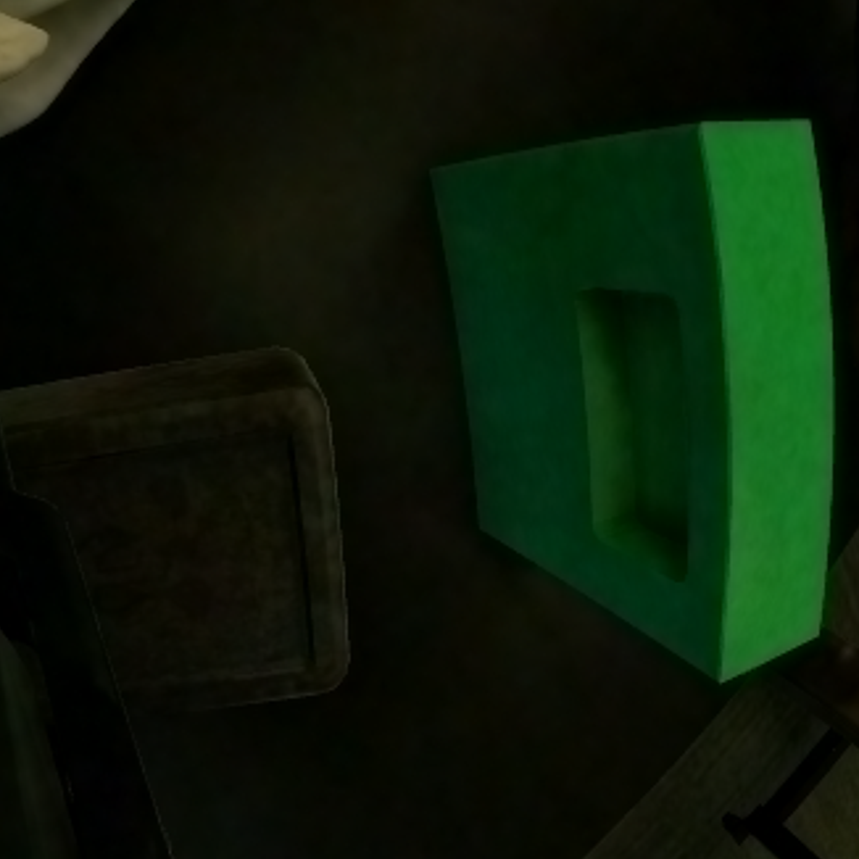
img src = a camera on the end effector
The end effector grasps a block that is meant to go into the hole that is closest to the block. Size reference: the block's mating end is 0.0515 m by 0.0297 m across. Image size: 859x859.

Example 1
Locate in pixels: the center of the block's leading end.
[333, 512]

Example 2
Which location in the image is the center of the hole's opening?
[633, 430]

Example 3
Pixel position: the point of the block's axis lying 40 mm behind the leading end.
[90, 546]

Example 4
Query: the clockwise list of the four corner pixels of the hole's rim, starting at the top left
[573, 285], [678, 294], [686, 588], [592, 537]

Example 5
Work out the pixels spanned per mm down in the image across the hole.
5.3

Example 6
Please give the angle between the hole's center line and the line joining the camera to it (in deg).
53.1°

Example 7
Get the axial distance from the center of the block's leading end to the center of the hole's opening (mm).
66.4 mm

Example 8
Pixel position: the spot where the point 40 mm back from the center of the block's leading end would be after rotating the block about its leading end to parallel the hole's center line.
[92, 572]

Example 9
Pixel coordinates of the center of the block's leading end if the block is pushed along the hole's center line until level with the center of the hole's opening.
[651, 427]

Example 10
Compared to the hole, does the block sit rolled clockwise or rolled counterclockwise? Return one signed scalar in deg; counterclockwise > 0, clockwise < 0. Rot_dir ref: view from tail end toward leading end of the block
-4.6

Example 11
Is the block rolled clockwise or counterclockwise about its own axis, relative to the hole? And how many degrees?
Clockwise, 4.6°

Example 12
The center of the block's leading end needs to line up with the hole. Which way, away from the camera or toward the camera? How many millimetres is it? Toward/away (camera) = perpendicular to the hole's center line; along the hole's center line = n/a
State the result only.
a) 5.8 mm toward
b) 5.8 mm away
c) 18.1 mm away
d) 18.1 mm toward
b

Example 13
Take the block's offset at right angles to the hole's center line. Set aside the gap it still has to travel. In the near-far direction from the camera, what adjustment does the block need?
Move it farther from the camera.

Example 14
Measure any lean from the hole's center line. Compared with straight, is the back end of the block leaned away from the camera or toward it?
Away from the camera

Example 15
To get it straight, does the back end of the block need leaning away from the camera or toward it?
Toward the camera
